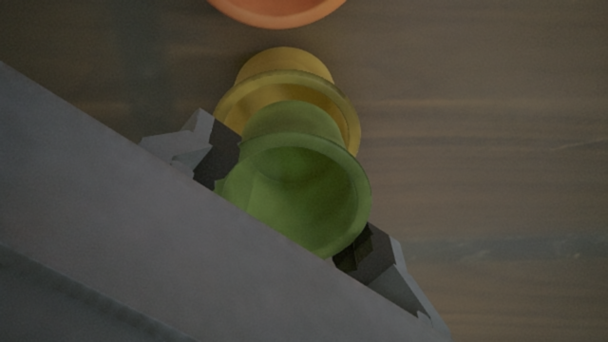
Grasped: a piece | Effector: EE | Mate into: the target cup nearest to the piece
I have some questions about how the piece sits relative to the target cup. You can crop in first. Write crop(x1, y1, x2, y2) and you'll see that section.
crop(110, 0, 400, 290)
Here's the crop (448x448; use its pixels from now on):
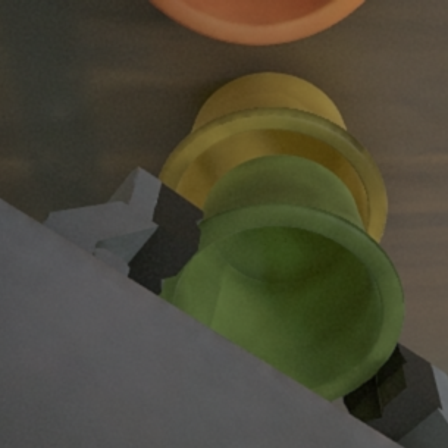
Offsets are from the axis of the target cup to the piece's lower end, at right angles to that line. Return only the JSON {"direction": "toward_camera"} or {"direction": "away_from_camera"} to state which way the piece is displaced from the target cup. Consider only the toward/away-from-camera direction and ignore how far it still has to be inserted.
{"direction": "toward_camera"}
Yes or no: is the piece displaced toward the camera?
Yes
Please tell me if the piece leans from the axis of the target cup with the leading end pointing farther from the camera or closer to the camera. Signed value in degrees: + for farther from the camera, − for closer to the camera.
3
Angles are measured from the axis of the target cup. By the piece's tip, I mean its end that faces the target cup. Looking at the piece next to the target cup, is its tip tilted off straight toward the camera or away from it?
Its tip is tilted off away from the camera.
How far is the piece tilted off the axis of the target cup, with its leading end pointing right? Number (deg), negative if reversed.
2
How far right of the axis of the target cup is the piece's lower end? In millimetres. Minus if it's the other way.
2.2
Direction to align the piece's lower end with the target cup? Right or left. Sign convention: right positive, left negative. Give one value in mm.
-2.2
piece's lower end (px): [280, 223]
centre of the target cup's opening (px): [270, 218]
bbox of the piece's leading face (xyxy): [201, 152, 357, 287]
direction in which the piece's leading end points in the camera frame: [-0.01, -0.54, 0.84]
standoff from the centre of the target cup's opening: 3.3 mm
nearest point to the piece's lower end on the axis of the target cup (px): [270, 226]
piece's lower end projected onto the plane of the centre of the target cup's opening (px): [280, 215]
